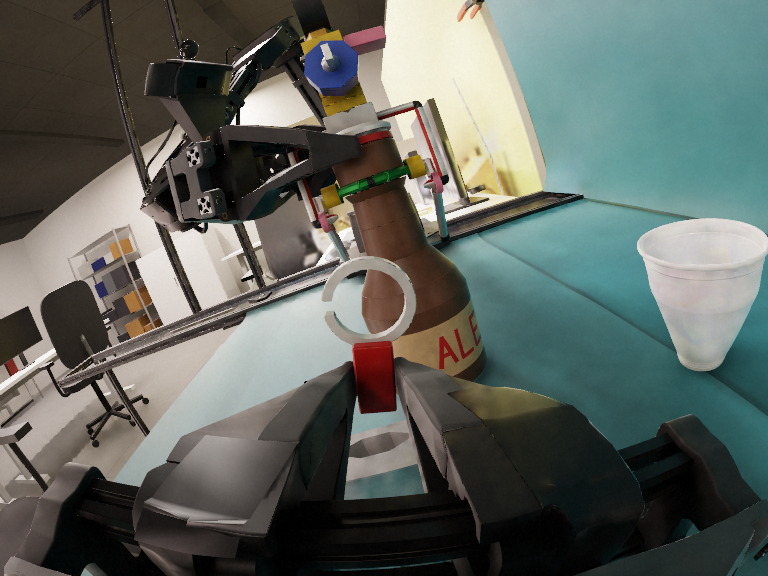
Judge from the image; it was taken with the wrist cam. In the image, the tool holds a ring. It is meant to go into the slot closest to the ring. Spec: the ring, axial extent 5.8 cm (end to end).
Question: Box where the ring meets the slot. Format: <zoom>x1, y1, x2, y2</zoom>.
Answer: <zoom>210, 220, 530, 540</zoom>
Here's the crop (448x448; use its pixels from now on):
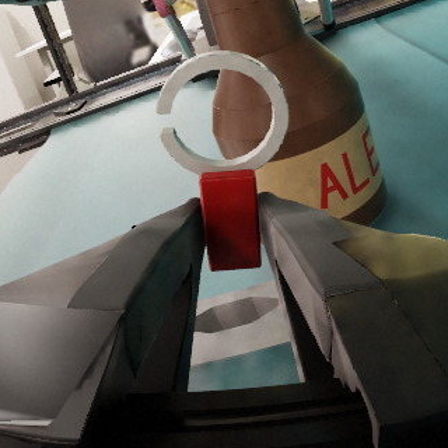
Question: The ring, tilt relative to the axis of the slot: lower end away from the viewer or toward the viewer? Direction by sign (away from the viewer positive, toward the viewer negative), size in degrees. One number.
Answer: 6
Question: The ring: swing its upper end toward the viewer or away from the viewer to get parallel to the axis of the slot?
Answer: away
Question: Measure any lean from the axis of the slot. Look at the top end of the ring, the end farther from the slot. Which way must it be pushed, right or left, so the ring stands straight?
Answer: Left
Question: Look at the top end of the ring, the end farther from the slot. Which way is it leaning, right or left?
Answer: Right
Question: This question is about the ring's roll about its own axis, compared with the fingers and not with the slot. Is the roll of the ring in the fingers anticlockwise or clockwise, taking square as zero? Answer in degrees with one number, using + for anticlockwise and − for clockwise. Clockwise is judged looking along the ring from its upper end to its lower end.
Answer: 0
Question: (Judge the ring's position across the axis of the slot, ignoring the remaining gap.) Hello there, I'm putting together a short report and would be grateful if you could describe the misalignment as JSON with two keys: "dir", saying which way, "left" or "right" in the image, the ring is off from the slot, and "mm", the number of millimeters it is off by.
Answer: {"dir": "right", "mm": 7.6}
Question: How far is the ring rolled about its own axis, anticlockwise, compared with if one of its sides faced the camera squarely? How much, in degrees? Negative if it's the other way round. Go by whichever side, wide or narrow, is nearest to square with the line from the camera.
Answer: -1
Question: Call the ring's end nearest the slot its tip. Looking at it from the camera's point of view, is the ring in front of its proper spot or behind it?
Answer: front
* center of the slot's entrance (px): [231, 314]
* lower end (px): [235, 260]
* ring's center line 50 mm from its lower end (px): [219, 84]
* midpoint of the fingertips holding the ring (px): [230, 207]
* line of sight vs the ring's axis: 54°
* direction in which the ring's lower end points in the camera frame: [0.07, 0.95, 0.31]
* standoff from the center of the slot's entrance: 18.6 mm
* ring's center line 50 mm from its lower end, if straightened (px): [165, 94]
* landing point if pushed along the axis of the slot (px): [256, 308]
